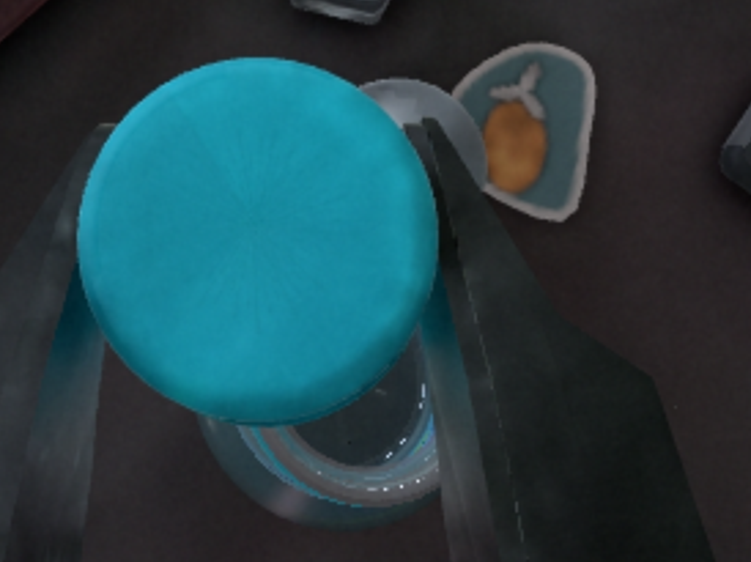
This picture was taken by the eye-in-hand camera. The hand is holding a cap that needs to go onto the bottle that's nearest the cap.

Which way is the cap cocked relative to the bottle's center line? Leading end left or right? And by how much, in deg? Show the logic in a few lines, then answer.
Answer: Leading end at (263,251)
10 mm back along its center line: (258,237)
If it were straight, that would be at (258,238)
The difference has a component of 0.3 px right
At about 11.35 px/mm, that's 0.3 / 11.35 = 0.0 mm
Its tail end leans asin(0.0 / 10) = 0° that way
So: 0°

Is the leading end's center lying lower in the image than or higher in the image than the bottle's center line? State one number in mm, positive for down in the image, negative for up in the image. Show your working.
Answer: Leading end at (263,251), bottle at (370,372)
Gap along the axis ≈ 9.0 mm
Pushed straight on, it lands at (266,261)
Its miss has a component of 111.9 px up in the image
Scale that way ≈ 9.81 px/mm
Offset = 111.9 / 9.81 = 11.4 mm
So: -11.4

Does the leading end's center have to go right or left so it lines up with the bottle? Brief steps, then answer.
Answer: Leading end at (263,251), bottle at (370,372)
Gap along the axis ≈ 9.0 mm
Pushed straight on, it lands at (266,261)
Its miss has a component of 100.6 px left
Scale that way ≈ 9.51 px/mm
Offset = 100.6 / 9.51 = 10.6 mm
So: right

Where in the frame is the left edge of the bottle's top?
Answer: (252,372)

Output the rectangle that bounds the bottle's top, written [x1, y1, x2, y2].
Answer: [255, 254, 489, 501]

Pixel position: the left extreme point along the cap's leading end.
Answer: (101,252)

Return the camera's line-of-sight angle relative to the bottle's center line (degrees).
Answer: 4

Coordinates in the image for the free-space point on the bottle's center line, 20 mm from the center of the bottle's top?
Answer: (387,375)
